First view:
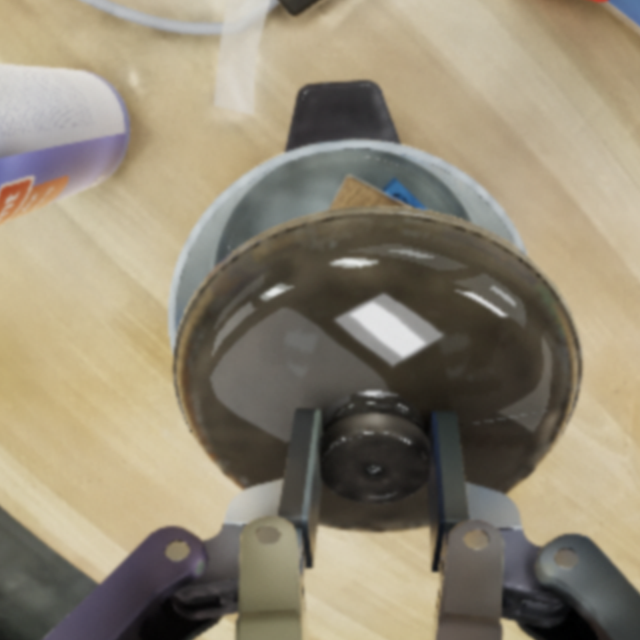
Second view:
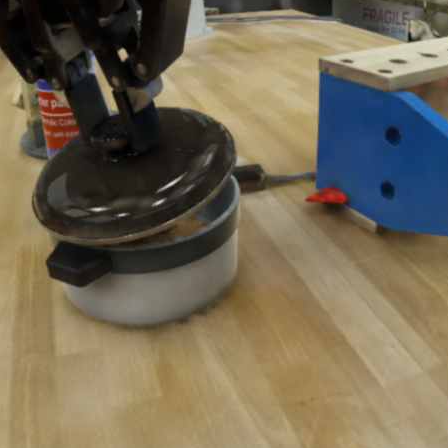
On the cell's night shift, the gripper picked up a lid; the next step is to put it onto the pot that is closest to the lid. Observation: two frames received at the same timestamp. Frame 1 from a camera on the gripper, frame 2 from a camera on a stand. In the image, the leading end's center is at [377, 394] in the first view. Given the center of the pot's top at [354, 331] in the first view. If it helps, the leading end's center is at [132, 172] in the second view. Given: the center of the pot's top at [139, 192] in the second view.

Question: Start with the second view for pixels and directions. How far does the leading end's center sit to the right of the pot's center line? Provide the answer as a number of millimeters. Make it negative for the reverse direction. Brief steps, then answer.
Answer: Leading end at [132, 172], pot at [139, 192]
Gap along the axis ≈ 20.5 mm
Pushed straight on, it lands at [136, 202]
Its miss has a component of 4.8 px to the left
Scale that way ≈ 1.62 px/mm
Offset = 4.8 / 1.62 = 3.0 mm
Answer: -3.0

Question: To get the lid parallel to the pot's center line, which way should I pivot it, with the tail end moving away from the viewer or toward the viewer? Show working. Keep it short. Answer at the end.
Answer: If it were straight, the lid would be seen about 65° from end-on
It's seen about 59° from end-on
Its tail end leans 65 - 59 = 6° toward the viewer, so its leading end points away from the viewer
Answer: away

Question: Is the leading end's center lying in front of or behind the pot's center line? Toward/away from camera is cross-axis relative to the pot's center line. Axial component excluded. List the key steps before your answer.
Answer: The second view: leading end at [132, 172], pot at [139, 192]
The first view: leading end at [377, 394], pot at [354, 331]
Let g be the gap along the axis, d the offset away from the second view's camera, and s the offset to the right in the second view
s ≈ -3.0 mm
In the second view it looks 12.0 mm out along the axis: 0.89 g + 0.45 d = 12.0
In the first view it looks 19.9 mm out along the axis: 0.38 g - 0.78 d - 0.5 s = 19.9
Solving: g = 20.4 mm, d = -13.7 mm
Answer: in front

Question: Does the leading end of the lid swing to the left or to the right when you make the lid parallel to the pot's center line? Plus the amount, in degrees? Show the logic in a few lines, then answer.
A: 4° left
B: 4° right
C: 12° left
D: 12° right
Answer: Leading end at [132, 172]
30 mm back along its center line: [116, 129]
If it were straight, that would be at [127, 124]
The difference has a component of 10.7 px to the left
At about 1.78 px/mm, that's 10.7 / 1.78 = 6.0 mm
Its tail end leans asin(6.0 / 30) = 12° that way, so its leading end points to the right
Answer: C
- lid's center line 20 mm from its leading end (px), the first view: [376, 440]
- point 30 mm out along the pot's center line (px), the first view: [358, 371]
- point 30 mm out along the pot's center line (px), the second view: [134, 148]
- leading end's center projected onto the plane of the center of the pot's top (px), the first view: [373, 365]

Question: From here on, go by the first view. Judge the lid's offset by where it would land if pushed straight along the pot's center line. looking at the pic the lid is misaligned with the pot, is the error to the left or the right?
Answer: to the right

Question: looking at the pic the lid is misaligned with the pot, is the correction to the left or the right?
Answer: to the left
